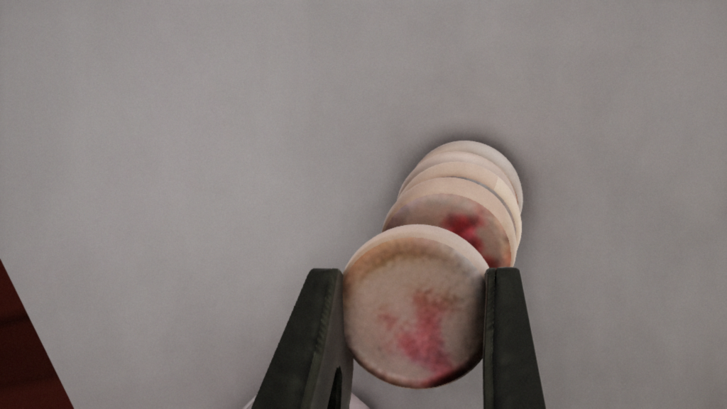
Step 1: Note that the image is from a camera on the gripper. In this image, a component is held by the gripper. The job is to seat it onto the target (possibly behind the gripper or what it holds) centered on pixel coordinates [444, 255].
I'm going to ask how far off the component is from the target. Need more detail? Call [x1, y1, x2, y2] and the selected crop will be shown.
[250, 89, 570, 409]
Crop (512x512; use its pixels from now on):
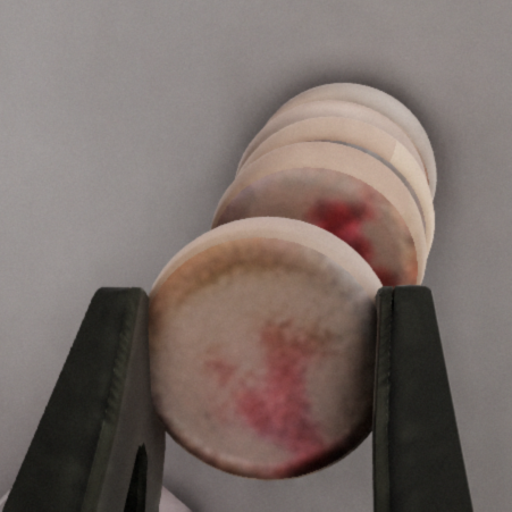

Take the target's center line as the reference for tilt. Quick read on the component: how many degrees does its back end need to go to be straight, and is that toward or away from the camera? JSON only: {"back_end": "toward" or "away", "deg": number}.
{"back_end": "away", "deg": 10.8}

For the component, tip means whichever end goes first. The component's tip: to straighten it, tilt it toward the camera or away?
Toward, by 10.8°.

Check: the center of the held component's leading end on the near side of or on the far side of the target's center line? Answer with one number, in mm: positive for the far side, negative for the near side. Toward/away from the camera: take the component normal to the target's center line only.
-0.4

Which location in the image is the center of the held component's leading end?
(272, 333)

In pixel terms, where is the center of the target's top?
(311, 267)

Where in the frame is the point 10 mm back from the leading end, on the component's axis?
(262, 362)

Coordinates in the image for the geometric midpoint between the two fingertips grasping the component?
(265, 304)

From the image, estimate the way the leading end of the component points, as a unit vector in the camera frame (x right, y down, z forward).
[0.17, -0.17, 0.97]

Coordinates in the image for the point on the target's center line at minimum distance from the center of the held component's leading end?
(290, 342)

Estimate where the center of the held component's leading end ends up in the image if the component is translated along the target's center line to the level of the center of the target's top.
(295, 259)
